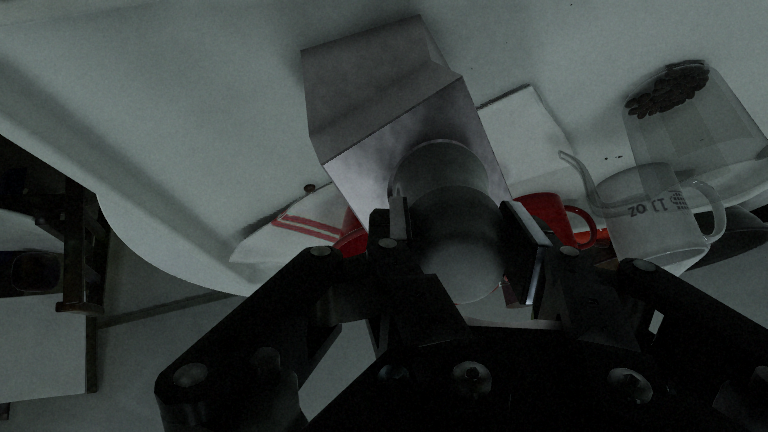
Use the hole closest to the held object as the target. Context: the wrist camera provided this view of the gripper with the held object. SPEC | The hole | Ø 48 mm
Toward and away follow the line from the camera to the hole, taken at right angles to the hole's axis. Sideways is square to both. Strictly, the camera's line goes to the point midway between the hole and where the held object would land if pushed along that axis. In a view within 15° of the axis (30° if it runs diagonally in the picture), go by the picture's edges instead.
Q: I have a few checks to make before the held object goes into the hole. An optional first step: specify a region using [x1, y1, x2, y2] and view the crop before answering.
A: [310, 30, 630, 350]
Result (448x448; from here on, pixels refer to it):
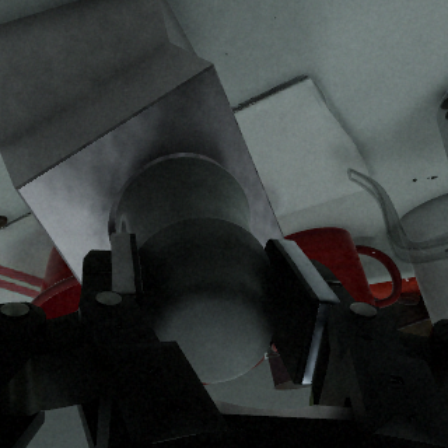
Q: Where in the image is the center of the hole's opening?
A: [174, 219]
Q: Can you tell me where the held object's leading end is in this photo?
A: [181, 220]
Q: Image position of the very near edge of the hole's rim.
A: [133, 173]
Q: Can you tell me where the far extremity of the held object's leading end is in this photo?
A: [219, 266]
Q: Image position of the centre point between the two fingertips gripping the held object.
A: [196, 270]
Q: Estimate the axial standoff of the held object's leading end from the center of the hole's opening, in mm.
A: 9.1 mm
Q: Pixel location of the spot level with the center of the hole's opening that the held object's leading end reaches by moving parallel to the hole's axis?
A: [171, 209]
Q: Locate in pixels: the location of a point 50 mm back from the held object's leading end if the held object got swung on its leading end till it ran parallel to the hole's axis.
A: [253, 299]
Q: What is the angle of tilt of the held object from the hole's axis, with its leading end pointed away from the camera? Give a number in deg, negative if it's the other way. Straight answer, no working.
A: 12
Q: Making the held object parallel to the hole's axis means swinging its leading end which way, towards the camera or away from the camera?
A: towards
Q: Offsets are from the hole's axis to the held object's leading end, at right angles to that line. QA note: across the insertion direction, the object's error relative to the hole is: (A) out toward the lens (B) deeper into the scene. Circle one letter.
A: A
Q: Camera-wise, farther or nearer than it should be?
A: Nearer
